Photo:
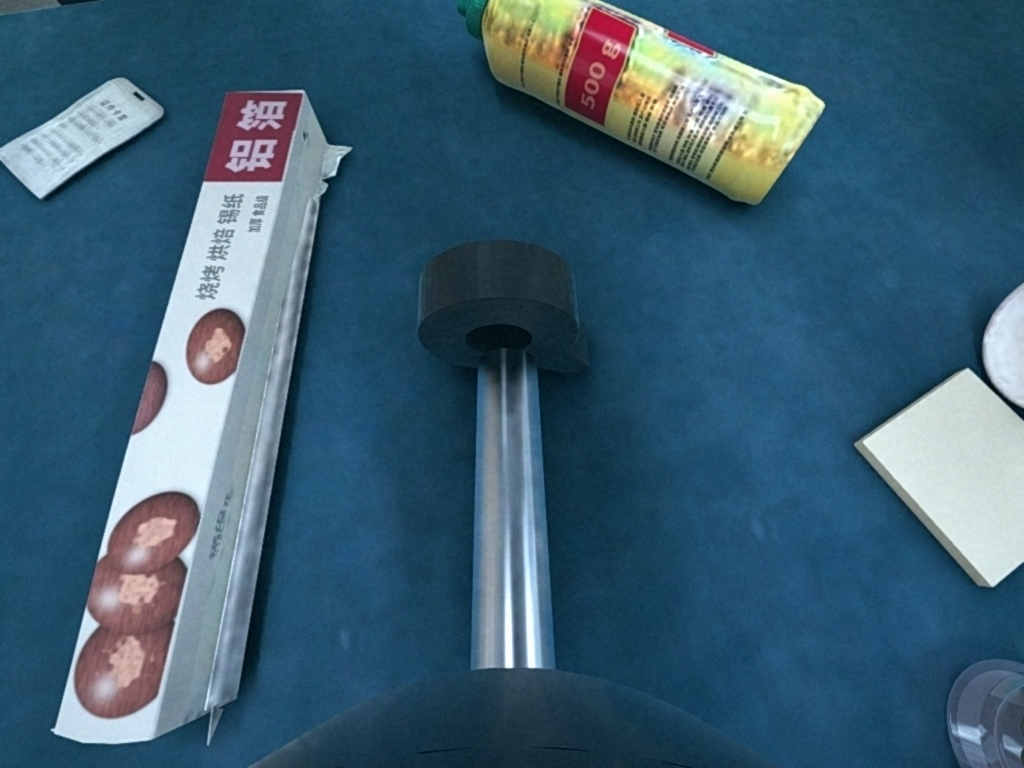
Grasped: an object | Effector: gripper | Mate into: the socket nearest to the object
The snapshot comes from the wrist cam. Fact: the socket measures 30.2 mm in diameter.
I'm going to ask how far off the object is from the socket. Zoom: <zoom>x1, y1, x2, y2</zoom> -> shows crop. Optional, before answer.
<zoom>390, 290, 690, 590</zoom>
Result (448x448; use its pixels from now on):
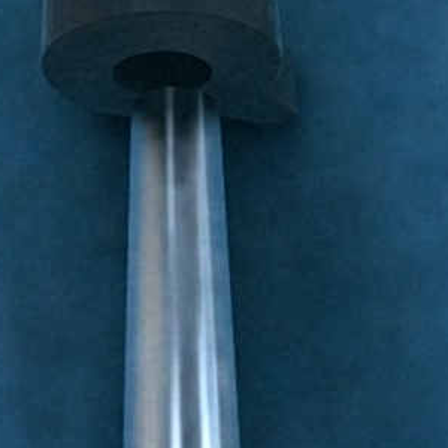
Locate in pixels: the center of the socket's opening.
[162, 74]
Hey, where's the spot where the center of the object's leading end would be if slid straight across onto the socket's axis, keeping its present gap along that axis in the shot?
[162, 92]
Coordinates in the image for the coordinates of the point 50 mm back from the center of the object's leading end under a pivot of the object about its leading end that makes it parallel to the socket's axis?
[180, 269]
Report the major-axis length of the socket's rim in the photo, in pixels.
101 px
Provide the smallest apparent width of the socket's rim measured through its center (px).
43 px
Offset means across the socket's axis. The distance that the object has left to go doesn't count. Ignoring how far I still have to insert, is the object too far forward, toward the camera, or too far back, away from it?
It's too far back.
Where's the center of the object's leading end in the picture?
[175, 112]
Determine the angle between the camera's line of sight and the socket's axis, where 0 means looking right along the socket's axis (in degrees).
65°
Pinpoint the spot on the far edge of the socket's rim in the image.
[163, 94]
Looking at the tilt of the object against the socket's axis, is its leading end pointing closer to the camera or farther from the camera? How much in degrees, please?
Farther, 13°
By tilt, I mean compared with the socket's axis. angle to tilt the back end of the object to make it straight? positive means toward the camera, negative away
-13°
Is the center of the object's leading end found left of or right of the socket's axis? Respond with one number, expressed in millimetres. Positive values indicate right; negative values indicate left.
3.7
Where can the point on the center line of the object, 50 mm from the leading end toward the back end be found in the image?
[178, 258]
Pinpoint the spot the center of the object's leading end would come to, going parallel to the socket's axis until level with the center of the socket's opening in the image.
[174, 95]
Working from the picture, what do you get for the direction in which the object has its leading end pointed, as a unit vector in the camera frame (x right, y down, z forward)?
[-0.02, -0.84, 0.54]
